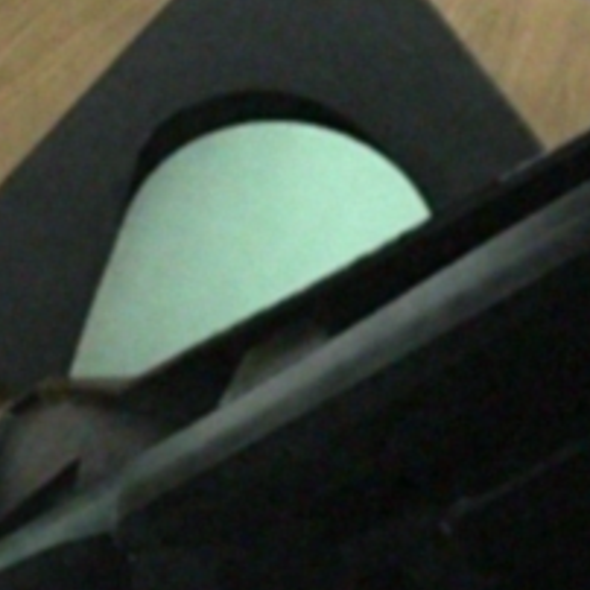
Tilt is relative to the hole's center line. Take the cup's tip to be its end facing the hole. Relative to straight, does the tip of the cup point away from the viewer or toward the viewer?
toward
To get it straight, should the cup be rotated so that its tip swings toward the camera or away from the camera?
Away from the camera
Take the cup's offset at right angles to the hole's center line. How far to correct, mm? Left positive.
6.5 mm
